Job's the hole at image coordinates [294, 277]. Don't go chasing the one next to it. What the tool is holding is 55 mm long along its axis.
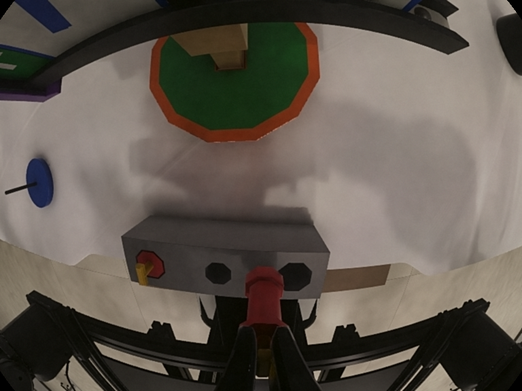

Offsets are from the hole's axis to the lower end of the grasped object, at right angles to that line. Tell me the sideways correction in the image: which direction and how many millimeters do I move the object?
Right, 17 mm

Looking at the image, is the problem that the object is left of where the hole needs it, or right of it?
It's left of it.

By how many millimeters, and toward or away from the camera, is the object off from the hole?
11 mm toward the camera.
